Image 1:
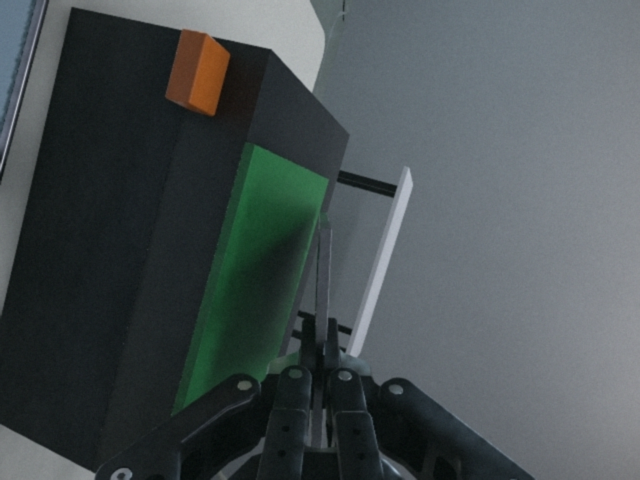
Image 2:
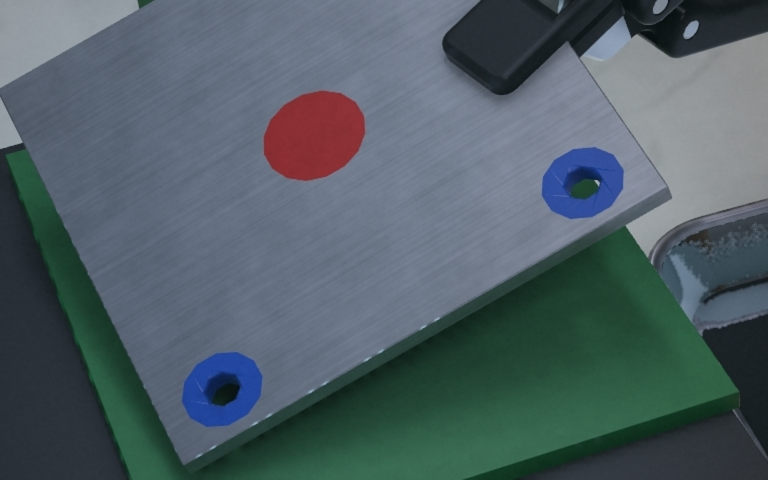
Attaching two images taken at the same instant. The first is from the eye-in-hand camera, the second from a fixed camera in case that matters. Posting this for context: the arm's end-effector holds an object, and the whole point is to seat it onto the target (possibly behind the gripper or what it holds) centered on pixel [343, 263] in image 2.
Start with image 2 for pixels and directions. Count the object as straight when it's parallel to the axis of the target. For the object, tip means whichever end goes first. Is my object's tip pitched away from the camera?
Yes.

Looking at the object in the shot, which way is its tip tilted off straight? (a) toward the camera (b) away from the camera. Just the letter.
b

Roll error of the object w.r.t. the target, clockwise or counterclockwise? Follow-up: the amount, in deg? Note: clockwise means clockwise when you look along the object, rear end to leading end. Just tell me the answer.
Counterclockwise, 3°

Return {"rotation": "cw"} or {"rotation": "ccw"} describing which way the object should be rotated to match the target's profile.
{"rotation": "cw"}

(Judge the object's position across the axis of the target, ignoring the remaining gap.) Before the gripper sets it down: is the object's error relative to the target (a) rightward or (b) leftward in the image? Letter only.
b

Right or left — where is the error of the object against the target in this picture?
Left

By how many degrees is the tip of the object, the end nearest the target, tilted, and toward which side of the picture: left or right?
12° to the right

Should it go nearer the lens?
Yes

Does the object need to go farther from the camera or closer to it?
Closer to the camera, by 3 mm.
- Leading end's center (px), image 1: (314, 324)
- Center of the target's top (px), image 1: (263, 301)
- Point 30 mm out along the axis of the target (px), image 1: (311, 318)
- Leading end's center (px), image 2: (320, 147)
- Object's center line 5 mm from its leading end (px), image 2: (314, 135)
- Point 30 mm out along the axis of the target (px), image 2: (328, 163)
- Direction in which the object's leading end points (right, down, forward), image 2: [0.27, 0.51, 0.82]
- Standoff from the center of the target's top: 33 mm
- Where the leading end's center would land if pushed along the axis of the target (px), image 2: (337, 257)
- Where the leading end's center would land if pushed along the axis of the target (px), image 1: (262, 305)

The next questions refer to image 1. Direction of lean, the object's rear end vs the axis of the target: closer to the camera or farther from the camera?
Farther

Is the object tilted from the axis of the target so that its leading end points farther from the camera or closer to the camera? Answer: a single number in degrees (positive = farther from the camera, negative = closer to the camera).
-11
